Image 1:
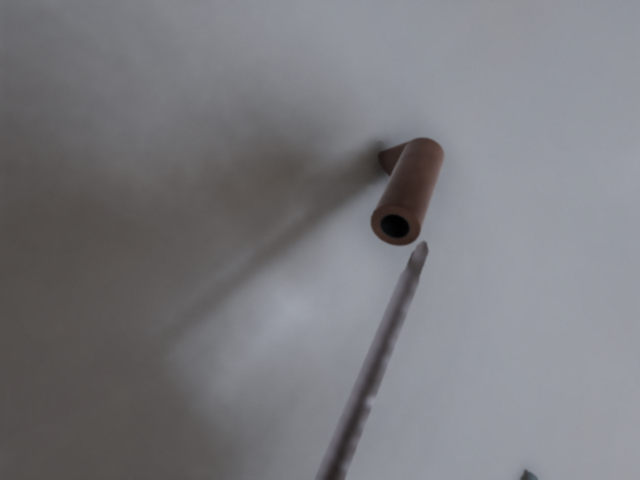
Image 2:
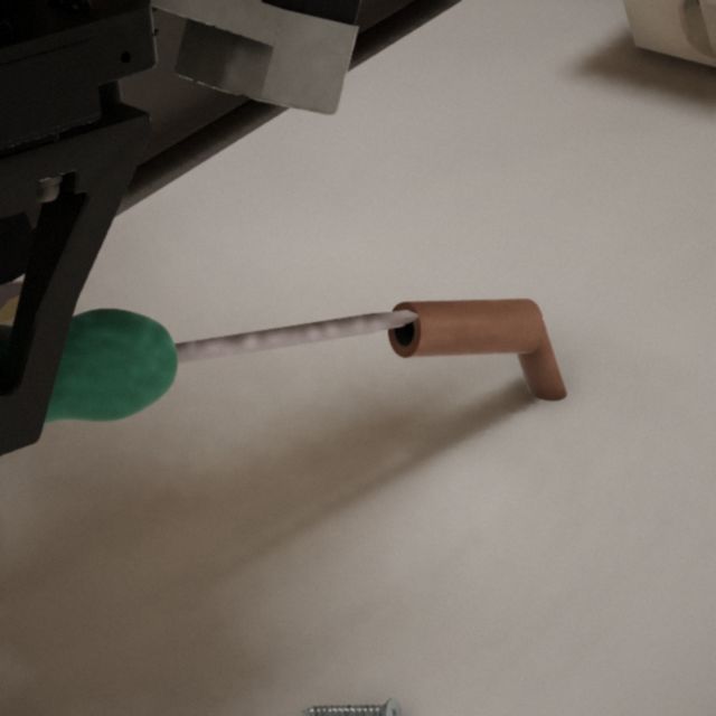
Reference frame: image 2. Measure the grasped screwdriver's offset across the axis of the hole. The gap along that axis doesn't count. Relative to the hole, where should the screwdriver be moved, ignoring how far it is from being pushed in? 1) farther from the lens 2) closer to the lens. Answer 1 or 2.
1
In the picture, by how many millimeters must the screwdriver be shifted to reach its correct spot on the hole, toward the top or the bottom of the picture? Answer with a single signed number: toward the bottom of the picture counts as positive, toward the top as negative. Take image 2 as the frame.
+3.3 mm
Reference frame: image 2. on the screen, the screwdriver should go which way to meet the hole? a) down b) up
a
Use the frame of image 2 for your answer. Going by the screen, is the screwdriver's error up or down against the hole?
The error is up on the screen.
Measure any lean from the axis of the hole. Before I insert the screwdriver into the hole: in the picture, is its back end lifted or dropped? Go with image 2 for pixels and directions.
Dropped
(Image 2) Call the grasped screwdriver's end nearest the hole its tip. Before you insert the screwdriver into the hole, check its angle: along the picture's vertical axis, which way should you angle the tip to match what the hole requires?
Down
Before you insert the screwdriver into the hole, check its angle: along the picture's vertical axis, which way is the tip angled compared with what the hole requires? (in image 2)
Up
